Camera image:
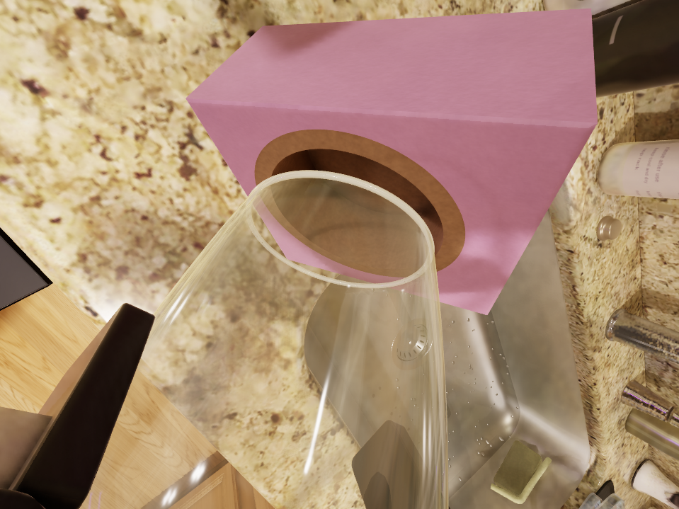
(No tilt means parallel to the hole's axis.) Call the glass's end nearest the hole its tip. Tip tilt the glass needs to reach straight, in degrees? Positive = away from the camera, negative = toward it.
-4°

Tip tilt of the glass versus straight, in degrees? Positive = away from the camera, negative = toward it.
+4°

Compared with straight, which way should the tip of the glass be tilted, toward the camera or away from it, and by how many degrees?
Toward the camera, 4°

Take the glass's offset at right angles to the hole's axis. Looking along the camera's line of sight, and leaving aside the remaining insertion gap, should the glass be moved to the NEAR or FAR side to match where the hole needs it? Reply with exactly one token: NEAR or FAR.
FAR

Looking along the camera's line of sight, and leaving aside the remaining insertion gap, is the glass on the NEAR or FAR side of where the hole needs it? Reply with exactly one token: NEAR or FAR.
NEAR

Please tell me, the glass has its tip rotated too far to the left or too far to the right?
Too far to the left.
